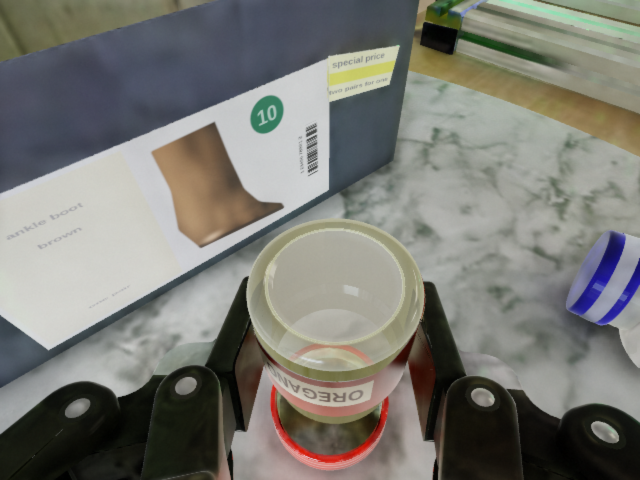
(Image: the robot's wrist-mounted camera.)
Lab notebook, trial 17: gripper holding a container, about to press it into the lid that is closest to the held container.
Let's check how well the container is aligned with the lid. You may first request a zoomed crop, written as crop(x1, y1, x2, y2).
crop(230, 220, 490, 480)
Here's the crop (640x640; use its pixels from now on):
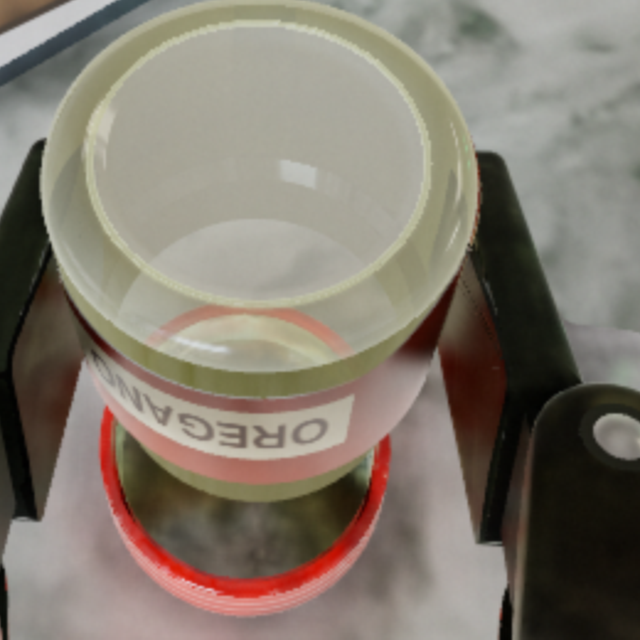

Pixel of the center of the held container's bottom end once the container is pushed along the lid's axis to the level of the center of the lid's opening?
(256, 402)

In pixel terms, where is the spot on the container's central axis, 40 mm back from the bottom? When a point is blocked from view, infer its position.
(256, 191)

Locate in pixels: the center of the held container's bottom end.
(256, 347)

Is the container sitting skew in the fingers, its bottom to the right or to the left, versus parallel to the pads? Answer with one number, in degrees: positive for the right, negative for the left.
0

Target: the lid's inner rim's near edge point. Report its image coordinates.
(244, 583)

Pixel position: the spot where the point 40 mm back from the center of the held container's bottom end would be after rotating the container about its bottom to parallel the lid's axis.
(258, 192)

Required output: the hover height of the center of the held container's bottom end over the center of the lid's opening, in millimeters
20.7 mm

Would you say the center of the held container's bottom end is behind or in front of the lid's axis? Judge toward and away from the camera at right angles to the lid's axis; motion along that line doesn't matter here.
behind

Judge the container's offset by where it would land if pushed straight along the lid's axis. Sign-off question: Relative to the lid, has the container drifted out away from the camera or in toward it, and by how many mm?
Out away from the camera, 4.7 mm

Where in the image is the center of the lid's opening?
(244, 433)
